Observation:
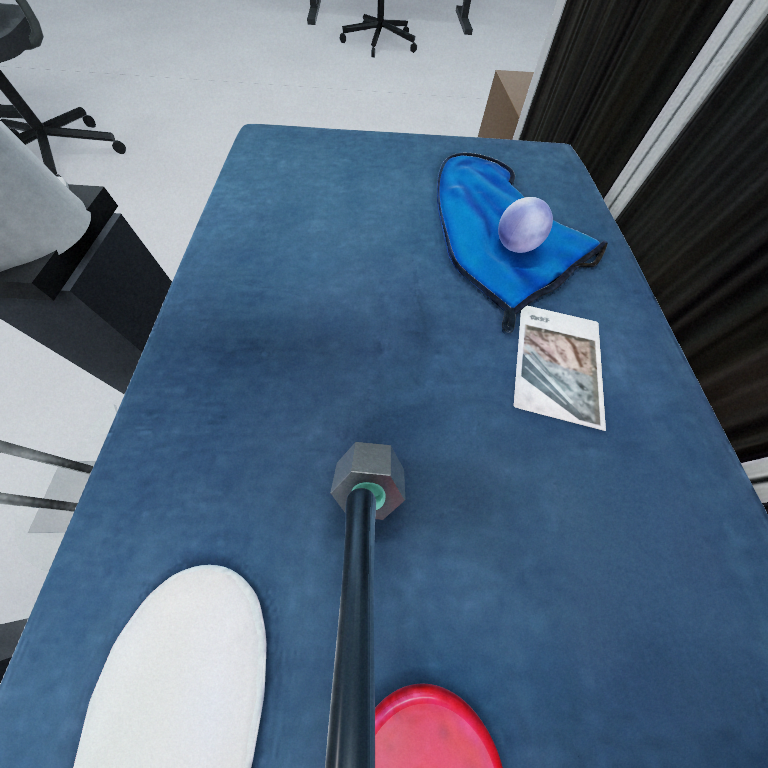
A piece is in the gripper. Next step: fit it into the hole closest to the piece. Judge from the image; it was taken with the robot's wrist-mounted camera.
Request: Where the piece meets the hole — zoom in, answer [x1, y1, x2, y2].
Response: [230, 430, 460, 660]
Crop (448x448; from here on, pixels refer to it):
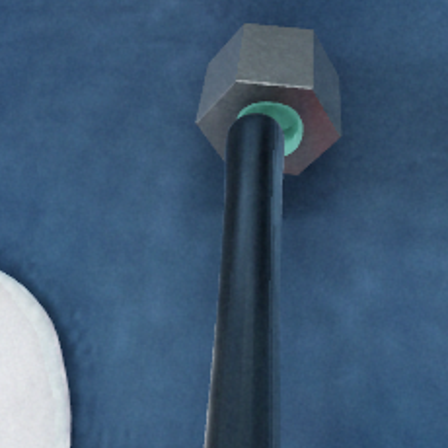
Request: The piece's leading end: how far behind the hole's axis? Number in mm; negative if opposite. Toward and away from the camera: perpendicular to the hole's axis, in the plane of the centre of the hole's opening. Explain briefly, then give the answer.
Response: Leading end at (255, 133), hole at (268, 130)
Gap along the axis ≈ 6.5 mm
Pushed straight in, it lands at (257, 119)
Its miss has a component of 10.7 px toward the viewer
Scale that way ≈ 1.94 px/mm
Offset = 10.7 / 1.94 = 5.5 mm
Final answer: -5.5
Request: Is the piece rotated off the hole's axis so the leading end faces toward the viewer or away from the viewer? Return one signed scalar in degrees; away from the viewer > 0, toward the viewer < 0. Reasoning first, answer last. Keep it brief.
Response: Leading end at (255, 133)
50 mm back along its center line: (249, 280)
If it were straight, that would be at (239, 282)
The difference has a component of 2.7 px toward the viewer
At about 2.07 px/mm, that's 2.7 / 2.07 = 1.3 mm
Its tail end leans asin(1.3 / 50) = 1° that way, so its leading end points away from the viewer
Final answer: 1
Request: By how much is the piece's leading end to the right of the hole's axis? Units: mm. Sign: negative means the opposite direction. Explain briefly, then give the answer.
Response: Leading end at (255, 133), hole at (268, 130)
Gap along the axis ≈ 6.5 mm
Pushed straight in, it lands at (257, 119)
Its miss has a component of 12.7 px to the left
Scale that way ≈ 2.79 px/mm
Offset = 12.7 / 2.79 = 4.6 mm
Final answer: -4.6
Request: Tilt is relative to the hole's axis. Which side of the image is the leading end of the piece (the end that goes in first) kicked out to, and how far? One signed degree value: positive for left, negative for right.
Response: 3°
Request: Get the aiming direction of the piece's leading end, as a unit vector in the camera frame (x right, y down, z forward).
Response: [-0.03, -0.47, 0.88]
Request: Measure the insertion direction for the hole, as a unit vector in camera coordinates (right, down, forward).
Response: [0.02, -0.49, 0.87]
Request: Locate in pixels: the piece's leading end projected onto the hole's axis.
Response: (267, 145)
